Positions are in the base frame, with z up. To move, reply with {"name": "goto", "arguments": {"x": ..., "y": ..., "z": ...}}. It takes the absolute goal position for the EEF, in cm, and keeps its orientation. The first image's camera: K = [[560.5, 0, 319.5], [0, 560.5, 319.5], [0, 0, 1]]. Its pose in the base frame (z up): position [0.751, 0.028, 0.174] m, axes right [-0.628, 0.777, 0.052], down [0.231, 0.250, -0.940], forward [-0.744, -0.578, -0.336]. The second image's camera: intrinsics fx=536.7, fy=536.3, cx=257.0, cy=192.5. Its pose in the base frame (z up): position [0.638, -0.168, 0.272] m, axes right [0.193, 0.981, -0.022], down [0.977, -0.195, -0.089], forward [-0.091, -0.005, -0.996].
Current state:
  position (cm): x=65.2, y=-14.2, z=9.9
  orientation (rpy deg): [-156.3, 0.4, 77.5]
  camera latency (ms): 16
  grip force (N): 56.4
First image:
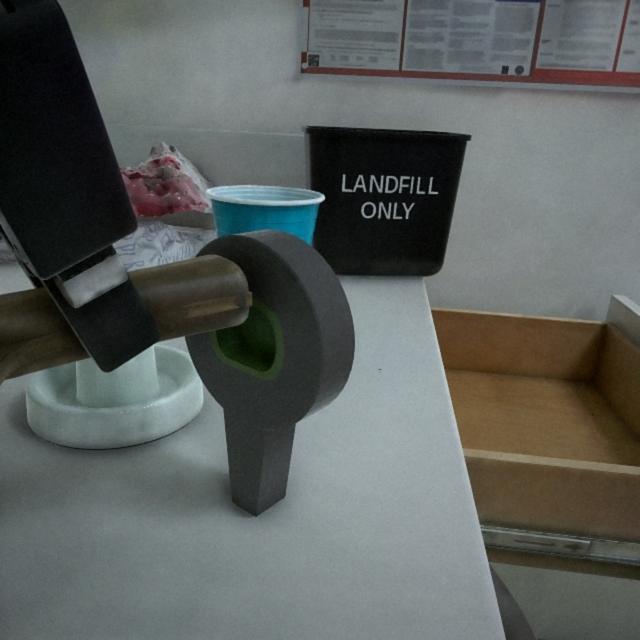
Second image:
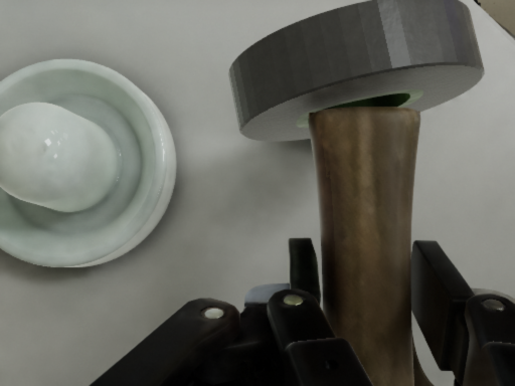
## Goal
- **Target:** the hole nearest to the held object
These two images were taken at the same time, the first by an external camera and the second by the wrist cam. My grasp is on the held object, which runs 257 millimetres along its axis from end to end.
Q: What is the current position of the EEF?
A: x=65.2, y=-14.2, z=9.9

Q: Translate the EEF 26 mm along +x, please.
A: {"name": "goto", "arguments": {"x": 67.8, "y": -14.2, "z": 9.9}}
